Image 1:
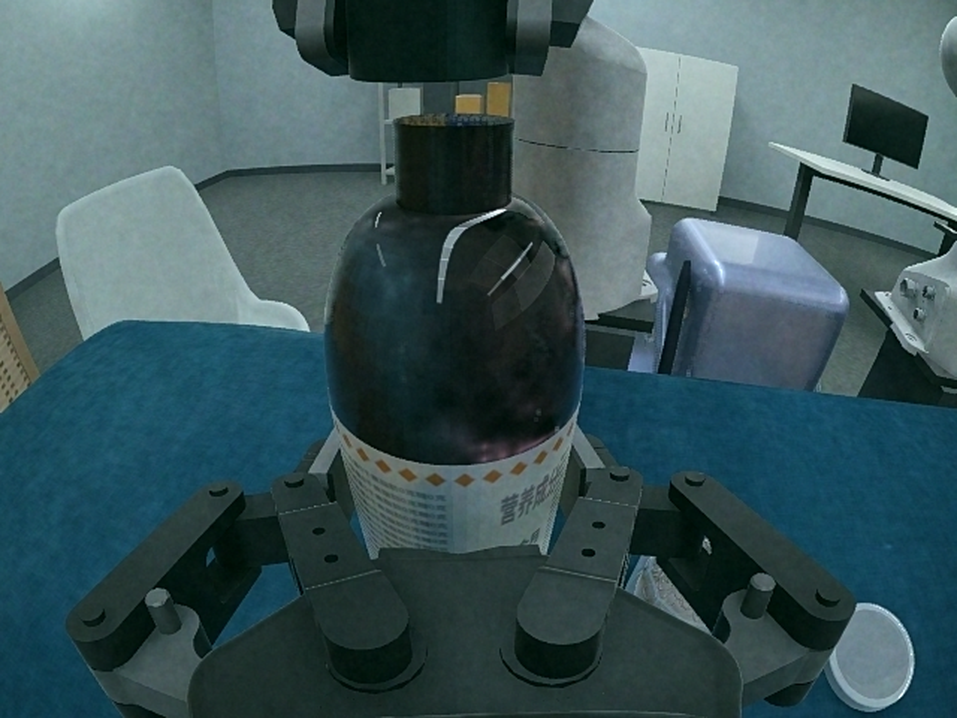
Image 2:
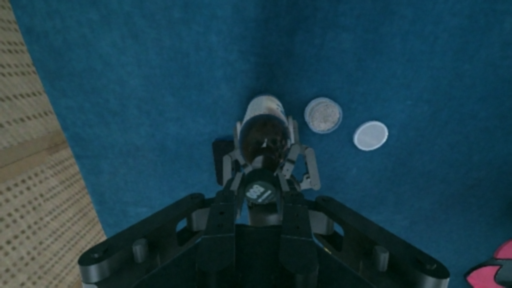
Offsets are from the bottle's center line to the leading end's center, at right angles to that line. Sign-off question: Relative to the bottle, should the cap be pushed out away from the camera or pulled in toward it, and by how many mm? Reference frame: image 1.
Out away from the camera, 7 mm
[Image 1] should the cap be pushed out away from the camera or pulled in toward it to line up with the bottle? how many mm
pushed out away from the camera, 7 mm
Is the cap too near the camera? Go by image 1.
Yes
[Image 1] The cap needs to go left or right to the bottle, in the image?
Right
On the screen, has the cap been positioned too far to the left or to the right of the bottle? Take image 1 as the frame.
It has been positioned too far to the left.
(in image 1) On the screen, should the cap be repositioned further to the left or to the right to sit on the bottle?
It should be repositioned further to the right.
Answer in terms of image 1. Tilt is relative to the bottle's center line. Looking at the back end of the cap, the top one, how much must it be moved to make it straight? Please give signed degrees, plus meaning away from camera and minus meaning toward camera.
+7°
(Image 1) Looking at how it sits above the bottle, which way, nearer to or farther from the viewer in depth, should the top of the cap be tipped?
Away from the viewer
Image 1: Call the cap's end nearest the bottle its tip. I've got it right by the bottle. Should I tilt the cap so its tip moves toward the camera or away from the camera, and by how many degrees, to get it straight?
Tip toward the camera, 7°
